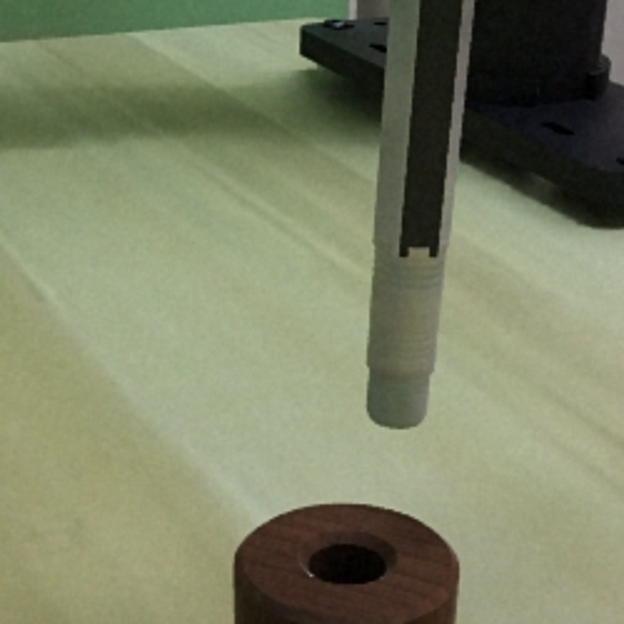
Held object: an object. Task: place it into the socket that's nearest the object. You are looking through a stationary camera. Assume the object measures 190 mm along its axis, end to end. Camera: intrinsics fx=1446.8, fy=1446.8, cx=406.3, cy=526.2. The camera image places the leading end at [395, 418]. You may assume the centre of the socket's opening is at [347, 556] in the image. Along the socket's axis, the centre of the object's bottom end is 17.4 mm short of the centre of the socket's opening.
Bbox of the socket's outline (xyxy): [302, 533, 391, 581]
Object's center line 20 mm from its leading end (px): [411, 244]
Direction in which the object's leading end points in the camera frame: [-0.08, 0.85, 0.53]
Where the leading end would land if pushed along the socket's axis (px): [388, 553]
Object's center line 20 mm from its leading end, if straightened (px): [405, 243]
